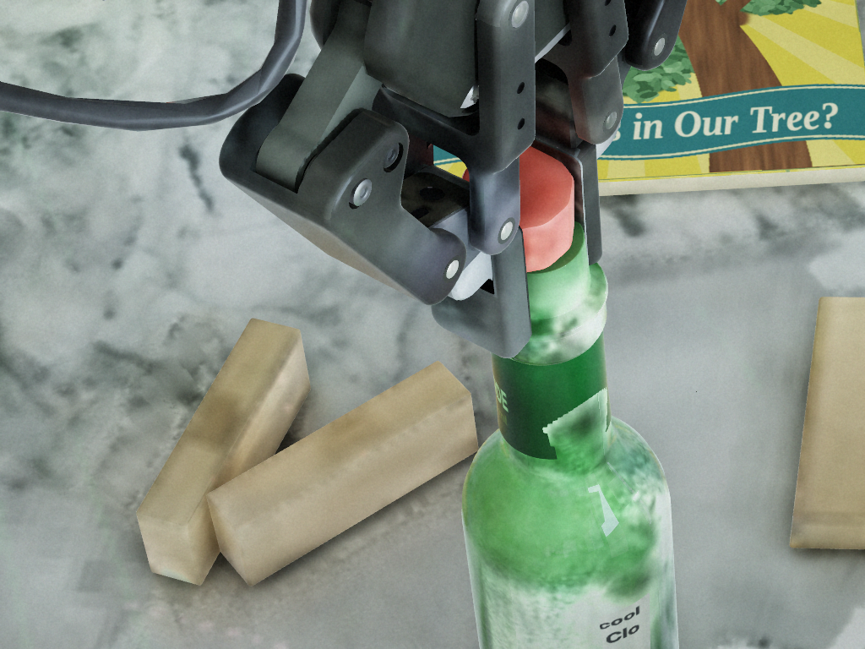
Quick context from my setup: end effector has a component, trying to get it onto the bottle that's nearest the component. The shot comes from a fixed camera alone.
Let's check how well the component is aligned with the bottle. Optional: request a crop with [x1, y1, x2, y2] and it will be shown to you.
[420, 140, 630, 350]
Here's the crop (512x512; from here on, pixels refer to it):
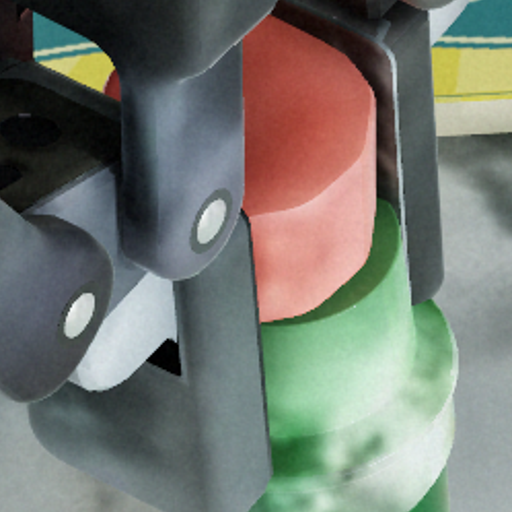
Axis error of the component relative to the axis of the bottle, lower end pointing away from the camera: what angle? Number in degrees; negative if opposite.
4.4
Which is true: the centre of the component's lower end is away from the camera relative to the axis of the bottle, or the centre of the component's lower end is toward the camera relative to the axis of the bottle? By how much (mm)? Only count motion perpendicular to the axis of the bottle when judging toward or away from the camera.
0.5 mm away
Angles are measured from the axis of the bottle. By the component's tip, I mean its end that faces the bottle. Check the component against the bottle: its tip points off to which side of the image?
Left
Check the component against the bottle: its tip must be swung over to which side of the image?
Right
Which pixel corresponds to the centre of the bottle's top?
(281, 241)
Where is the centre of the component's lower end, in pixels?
(238, 221)
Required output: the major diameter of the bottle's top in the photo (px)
238
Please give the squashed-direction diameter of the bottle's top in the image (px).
170
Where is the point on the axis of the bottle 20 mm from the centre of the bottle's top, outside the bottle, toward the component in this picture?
(264, 75)
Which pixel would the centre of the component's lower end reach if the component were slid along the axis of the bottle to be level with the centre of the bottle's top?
(240, 241)
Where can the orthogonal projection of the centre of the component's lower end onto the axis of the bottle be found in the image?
(279, 221)
